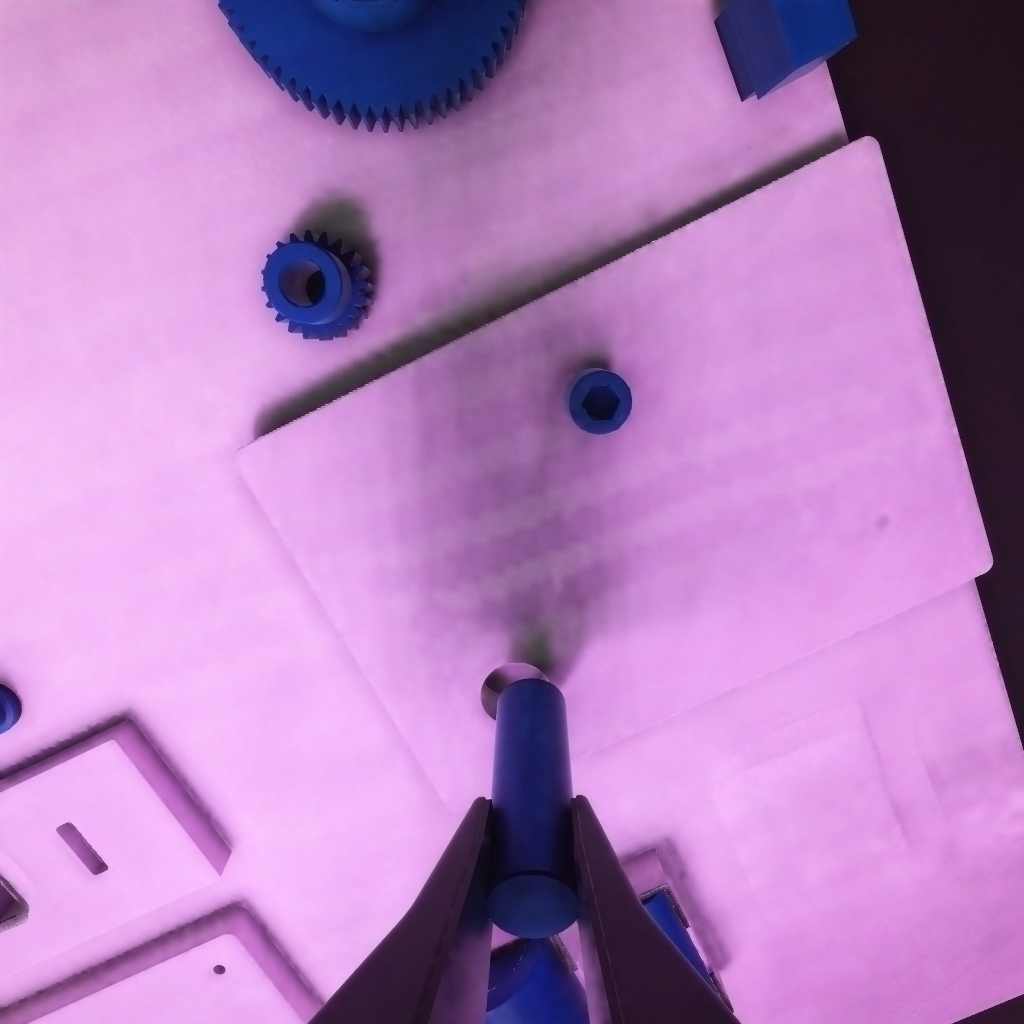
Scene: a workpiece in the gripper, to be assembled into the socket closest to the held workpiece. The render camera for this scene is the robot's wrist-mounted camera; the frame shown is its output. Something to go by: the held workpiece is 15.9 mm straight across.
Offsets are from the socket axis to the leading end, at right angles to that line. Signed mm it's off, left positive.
-3 mm

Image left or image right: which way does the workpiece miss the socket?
Image right

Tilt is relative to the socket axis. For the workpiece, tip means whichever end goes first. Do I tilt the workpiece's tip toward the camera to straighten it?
No.

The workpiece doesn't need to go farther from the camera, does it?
Yes, it does.

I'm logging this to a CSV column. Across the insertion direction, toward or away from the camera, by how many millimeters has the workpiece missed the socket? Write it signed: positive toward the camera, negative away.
2

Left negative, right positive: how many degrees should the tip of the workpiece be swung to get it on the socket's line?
-6°
